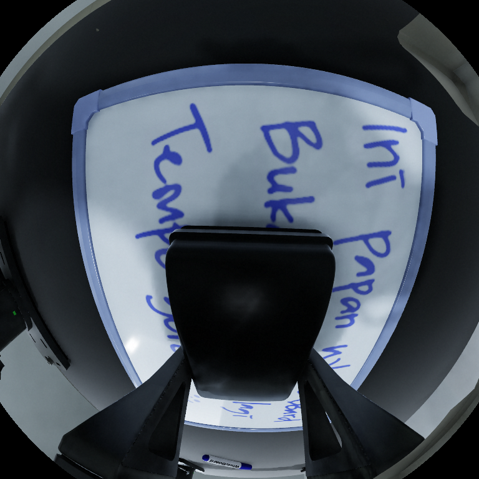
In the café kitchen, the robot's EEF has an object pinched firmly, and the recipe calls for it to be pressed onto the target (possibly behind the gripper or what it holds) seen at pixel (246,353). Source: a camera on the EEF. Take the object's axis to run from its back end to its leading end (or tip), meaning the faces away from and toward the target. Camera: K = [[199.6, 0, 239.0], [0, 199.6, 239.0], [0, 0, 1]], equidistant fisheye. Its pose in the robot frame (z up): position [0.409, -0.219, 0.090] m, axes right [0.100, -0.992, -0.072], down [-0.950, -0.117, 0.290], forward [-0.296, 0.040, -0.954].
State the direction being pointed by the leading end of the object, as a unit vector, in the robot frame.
[0.10, 0.03, -0.99]

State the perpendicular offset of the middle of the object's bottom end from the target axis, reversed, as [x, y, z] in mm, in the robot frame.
[-24.2, -2.4, 0.0]

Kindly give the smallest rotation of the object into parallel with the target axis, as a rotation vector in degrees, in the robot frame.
[-2, 6, 0]

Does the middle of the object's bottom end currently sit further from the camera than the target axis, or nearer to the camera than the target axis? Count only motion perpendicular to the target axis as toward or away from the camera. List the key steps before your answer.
Leading end at [246, 333], target at [246, 353]
Gap along the axis ≈ 7.2 mm
Pushed straight on, it lands at [247, 323]
Its miss has a component of 29.4 px nearer to the camera
Scale that way ≈ 1.21 px/mm
Offset = 29.4 / 1.21 = 24.3 mm
So: Nearer

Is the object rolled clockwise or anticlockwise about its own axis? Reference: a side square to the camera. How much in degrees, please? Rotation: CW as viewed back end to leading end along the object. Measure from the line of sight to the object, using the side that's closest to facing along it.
1° clockwise

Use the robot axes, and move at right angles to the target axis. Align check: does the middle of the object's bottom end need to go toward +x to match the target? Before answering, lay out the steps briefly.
Move to the right ≈ 0.5 mm, along [0.08, -1.00, 0.00]
Move further from the camera ≈ 24.3 mm, along [-1.00, -0.08, 0.00]
x: 0.5 × 0.08 + 24.3 × -1.0 = -24.3 mm
So: No

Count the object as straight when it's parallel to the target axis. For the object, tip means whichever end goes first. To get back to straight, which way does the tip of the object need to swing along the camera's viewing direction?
Away from the camera

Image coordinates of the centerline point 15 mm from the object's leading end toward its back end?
[245, 358]

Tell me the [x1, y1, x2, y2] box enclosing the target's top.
[88, 110, 424, 424]

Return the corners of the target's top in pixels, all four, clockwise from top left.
[88, 110], [424, 121], [320, 424], [160, 414]

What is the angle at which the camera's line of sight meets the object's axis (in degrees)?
50

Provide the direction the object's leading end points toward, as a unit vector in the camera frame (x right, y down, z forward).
[0.05, -0.39, 0.92]
